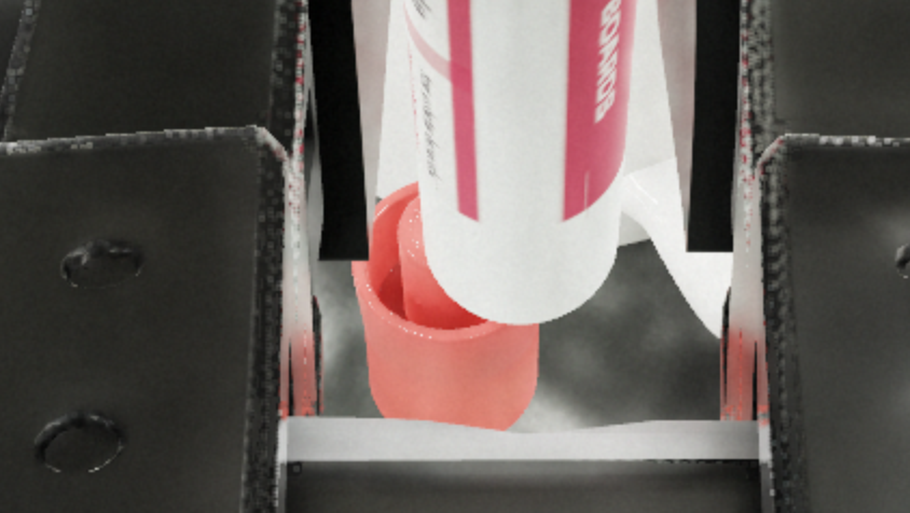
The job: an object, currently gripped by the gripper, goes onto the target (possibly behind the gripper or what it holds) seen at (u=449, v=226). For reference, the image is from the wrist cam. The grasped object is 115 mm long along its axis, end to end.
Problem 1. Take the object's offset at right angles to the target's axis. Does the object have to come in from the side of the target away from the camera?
No
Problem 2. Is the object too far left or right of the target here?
right
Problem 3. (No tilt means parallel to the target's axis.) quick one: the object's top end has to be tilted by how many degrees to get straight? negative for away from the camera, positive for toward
-7.4°
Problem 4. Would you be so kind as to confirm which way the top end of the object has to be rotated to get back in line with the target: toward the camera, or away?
Away
